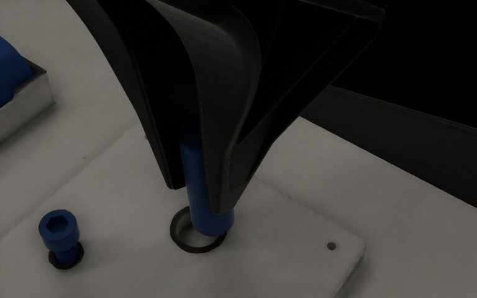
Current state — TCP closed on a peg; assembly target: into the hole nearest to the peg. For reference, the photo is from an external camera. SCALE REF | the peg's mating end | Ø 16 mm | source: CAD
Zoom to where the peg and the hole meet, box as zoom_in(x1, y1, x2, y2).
zoom_in(140, 170, 250, 280)
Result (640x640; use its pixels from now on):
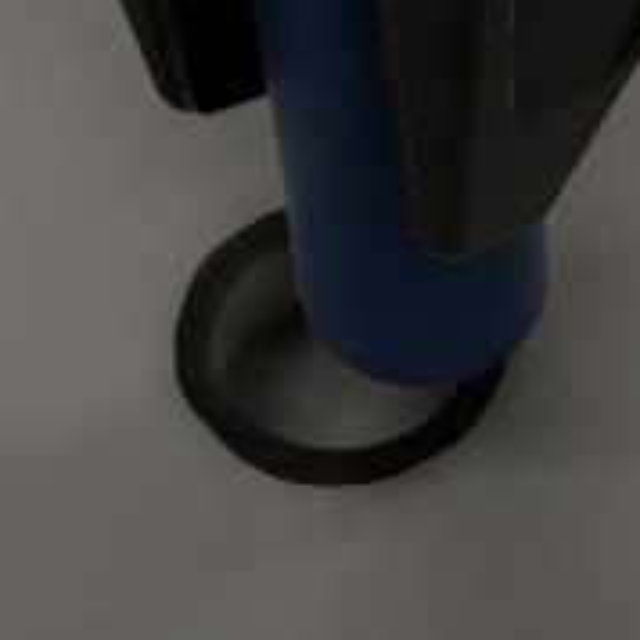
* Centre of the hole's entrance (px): (341, 335)
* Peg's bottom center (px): (425, 279)
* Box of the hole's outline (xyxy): [210, 227, 470, 448]
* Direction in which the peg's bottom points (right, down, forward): [0.02, 0.61, 0.79]
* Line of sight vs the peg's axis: 31°
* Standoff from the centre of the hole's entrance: 0.78 cm
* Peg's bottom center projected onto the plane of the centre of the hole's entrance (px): (425, 346)
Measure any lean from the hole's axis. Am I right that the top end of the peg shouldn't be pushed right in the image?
No
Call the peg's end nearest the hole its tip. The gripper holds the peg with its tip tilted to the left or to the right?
The tip is tilted to the right.
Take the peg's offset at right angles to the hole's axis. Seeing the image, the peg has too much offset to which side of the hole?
The right
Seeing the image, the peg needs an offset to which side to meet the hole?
The left
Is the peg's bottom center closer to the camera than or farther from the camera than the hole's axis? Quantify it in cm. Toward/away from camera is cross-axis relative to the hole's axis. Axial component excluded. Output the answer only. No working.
Closer, 0.10 cm
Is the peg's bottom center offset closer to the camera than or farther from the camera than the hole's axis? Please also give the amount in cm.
Closer, 0.10 cm
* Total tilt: 4°
